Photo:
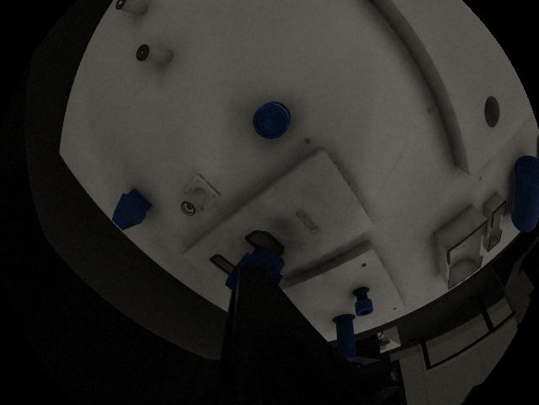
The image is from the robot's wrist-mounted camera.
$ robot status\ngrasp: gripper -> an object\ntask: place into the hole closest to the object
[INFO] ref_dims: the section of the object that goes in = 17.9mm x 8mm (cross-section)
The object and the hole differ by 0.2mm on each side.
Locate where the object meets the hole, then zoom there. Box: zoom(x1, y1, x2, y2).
zoom(200, 220, 300, 320)
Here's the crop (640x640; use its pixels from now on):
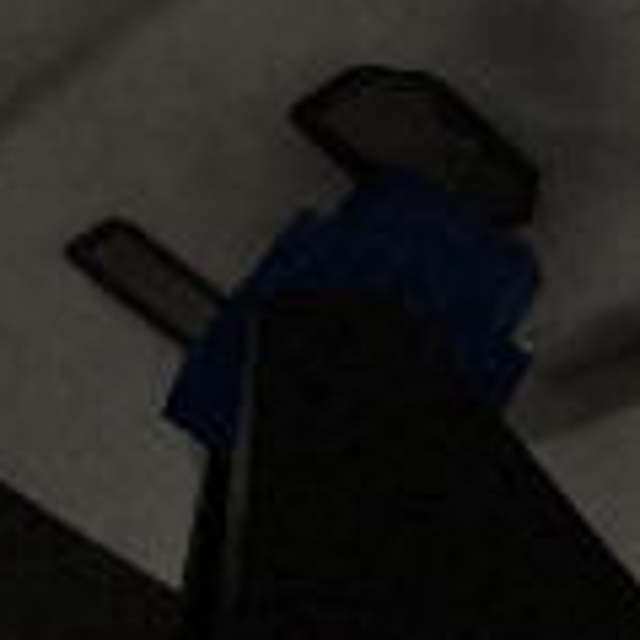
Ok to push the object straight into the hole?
Not yet. Swing the object's tail end 18 degrees right, pivoting on its leading end. Roll it 24 degrees clockwise, as seen from its tail end. Shift the object 3 mm left and 3 mm closer to the camera. Then push it straight in.
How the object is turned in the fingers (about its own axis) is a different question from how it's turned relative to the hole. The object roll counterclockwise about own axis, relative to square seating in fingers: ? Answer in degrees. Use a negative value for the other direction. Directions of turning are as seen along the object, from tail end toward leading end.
-2
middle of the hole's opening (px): [426, 159]
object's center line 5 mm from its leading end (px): [427, 268]
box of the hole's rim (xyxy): [318, 86, 509, 234]
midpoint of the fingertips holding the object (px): [313, 352]
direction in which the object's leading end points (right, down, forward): [0.43, -0.45, 0.78]
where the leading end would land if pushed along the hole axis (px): [460, 186]
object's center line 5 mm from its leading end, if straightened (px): [446, 273]
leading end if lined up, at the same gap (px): [418, 202]
